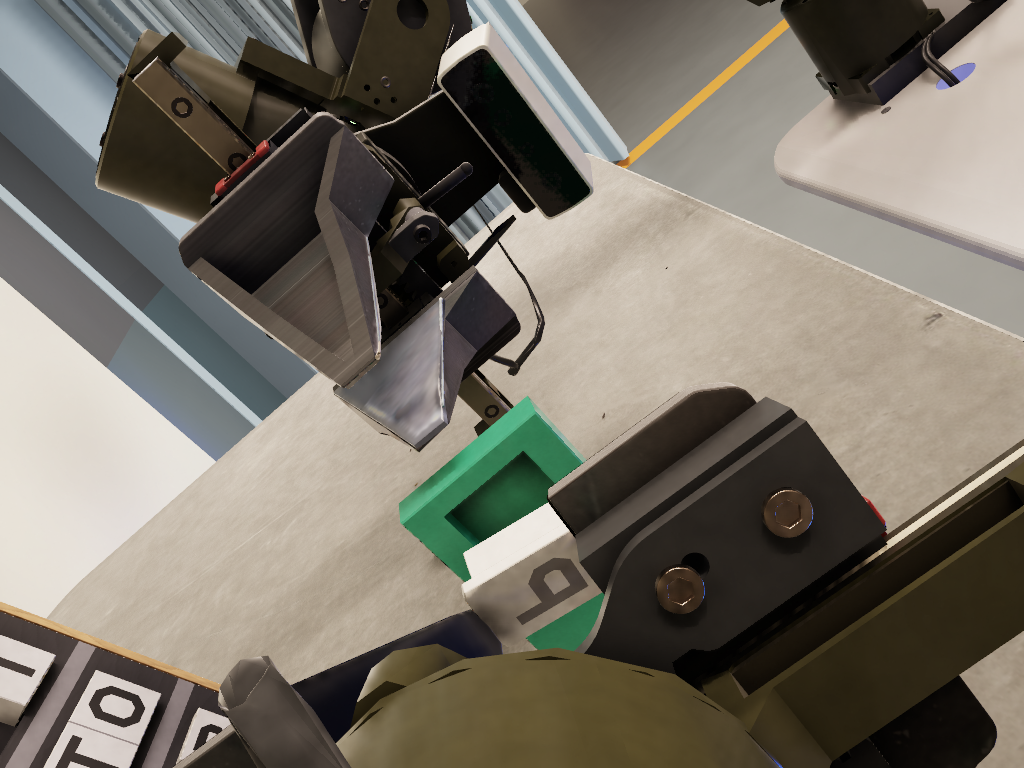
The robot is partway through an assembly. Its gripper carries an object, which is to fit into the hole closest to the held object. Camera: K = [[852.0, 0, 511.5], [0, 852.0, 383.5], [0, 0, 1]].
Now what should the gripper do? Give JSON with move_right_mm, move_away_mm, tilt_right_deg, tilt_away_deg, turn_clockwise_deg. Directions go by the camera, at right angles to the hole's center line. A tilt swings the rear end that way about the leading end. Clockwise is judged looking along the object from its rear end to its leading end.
{"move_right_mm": 0.0, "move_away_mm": 3.6, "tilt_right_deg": -4, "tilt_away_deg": -12, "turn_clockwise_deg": -10}

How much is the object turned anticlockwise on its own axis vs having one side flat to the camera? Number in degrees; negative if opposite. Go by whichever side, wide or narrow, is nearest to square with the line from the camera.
9

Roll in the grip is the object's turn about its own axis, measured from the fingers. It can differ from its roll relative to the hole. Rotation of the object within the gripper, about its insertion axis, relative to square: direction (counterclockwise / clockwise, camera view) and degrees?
clockwise, 7°
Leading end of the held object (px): x=528, y=555
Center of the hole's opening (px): x=514, y=515
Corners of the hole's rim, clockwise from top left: x=443, y=516, x=523, y=450, x=584, y=514, x=506, y=577
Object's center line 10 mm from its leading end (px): x=541, y=585
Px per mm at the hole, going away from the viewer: 3.4
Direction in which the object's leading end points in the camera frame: [-0.27, -0.49, 0.82]
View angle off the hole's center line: 31°
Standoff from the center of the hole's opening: 24.3 mm
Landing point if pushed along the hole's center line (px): x=511, y=504
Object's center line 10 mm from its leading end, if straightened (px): x=536, y=579
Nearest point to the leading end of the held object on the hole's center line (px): x=532, y=567
